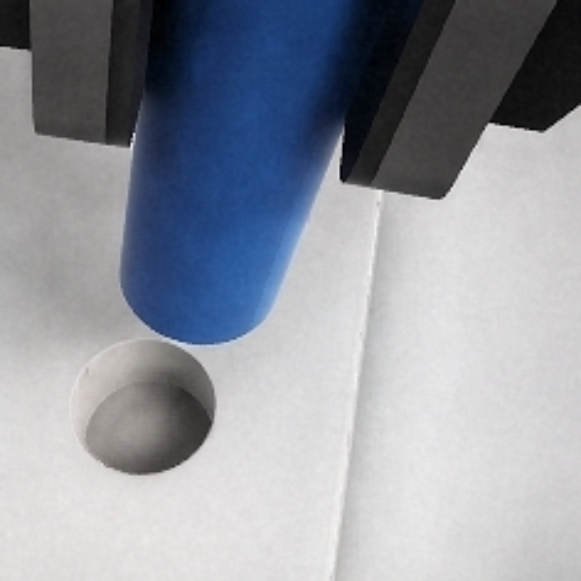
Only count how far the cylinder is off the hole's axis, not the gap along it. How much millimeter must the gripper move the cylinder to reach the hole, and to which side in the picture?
7 mm to the left
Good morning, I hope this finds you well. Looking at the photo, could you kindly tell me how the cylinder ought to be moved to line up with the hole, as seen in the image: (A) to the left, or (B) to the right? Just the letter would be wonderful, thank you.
A
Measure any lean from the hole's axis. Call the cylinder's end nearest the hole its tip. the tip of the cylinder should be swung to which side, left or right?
right
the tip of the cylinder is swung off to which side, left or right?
left
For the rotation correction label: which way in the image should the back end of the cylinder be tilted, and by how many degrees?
Left, 9°
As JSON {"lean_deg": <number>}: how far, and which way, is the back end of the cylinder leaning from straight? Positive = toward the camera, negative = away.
{"lean_deg": -4}
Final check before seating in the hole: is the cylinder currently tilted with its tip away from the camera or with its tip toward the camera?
It is tilted with its tip 4° toward the camera.
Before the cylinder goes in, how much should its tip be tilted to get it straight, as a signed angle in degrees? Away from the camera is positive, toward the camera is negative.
+4°
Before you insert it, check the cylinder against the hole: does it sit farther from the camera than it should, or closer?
Farther
